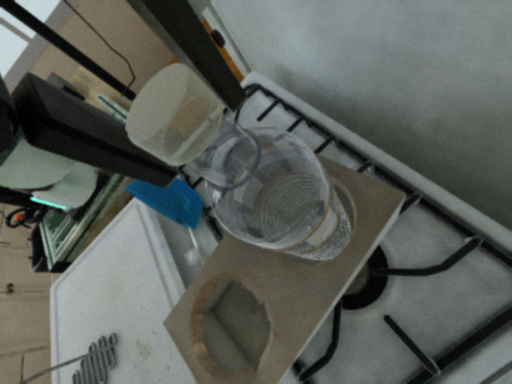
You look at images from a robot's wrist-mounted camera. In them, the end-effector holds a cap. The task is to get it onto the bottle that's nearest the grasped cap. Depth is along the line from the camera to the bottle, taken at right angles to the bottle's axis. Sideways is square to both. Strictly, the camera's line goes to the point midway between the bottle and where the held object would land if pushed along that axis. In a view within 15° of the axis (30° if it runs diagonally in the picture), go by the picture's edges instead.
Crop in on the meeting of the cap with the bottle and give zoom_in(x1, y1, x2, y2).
zoom_in(130, 50, 290, 210)
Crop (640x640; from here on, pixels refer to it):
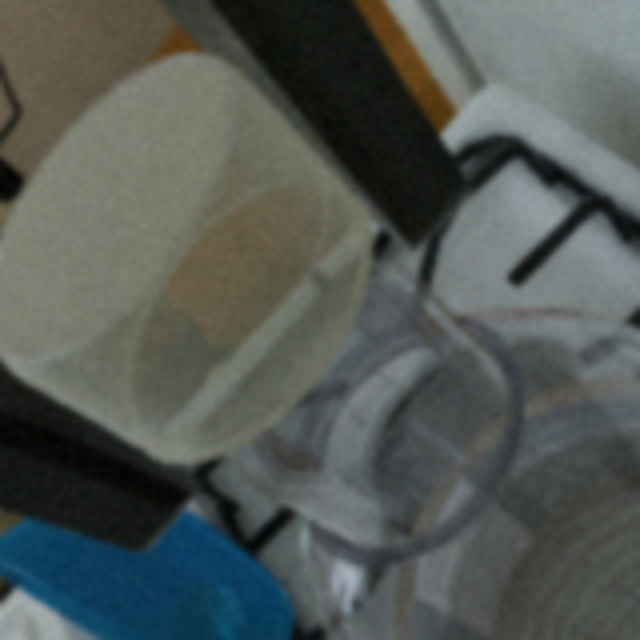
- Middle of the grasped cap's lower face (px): (238, 312)
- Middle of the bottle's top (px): (335, 382)
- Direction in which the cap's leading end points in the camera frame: [0.48, 0.34, 0.81]
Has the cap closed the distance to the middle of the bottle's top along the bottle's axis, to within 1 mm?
No
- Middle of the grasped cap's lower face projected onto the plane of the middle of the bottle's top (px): (327, 383)
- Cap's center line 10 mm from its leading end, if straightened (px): (139, 234)
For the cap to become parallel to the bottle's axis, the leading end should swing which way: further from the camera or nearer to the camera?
Further
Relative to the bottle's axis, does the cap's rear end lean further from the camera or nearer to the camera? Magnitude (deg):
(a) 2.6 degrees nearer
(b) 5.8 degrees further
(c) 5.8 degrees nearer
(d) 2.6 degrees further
d
